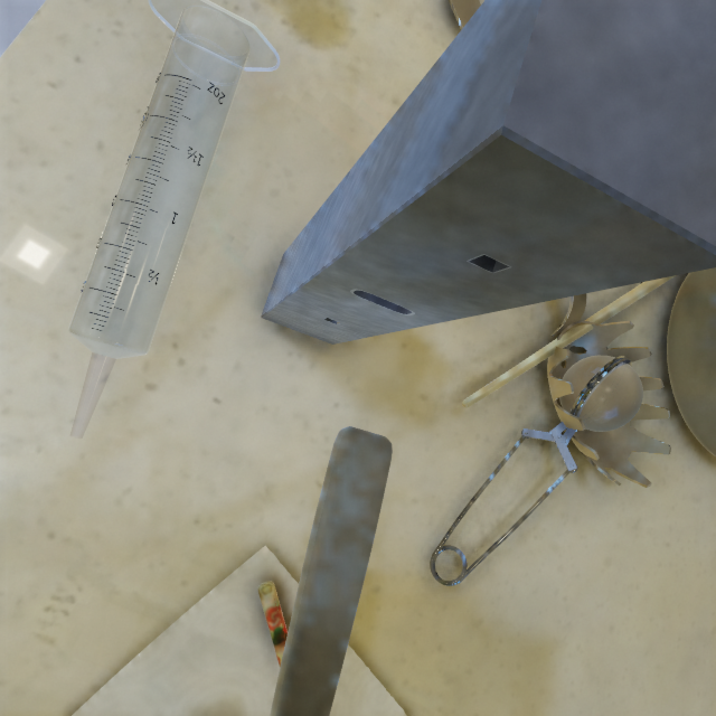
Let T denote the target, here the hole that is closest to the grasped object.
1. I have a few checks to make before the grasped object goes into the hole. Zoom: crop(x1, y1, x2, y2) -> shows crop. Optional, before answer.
crop(150, 190, 580, 620)
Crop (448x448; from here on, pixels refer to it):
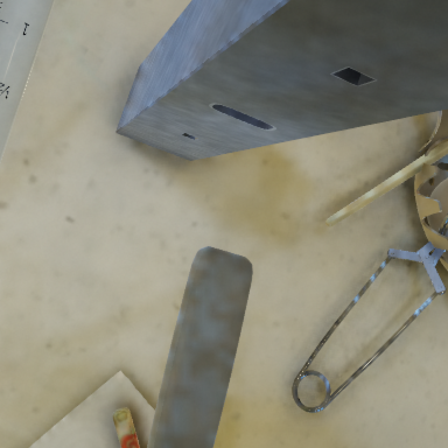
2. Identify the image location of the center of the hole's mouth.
(242, 117)
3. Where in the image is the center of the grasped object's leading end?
(227, 251)
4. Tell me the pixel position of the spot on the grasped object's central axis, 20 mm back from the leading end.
(205, 339)
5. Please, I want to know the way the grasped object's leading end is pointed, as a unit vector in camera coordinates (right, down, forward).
[0.24, -0.94, 0.26]
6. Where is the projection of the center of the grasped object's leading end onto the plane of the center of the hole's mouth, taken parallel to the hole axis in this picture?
(270, 114)
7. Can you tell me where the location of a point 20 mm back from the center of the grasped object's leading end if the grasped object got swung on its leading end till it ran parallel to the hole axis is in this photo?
(200, 336)
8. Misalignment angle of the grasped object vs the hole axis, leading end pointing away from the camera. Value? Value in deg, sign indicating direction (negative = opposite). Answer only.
7
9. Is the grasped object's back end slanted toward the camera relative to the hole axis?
Yes
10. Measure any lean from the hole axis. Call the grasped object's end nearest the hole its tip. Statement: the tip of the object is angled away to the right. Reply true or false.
false
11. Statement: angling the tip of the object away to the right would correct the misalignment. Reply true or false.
true
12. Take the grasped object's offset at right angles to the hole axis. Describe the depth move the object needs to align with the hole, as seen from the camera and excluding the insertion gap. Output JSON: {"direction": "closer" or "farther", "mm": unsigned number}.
{"direction": "farther", "mm": 11.2}
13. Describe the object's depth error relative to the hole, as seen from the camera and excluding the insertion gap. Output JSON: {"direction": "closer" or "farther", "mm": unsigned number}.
{"direction": "closer", "mm": 11.2}
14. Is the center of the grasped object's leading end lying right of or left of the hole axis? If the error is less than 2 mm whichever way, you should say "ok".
Right
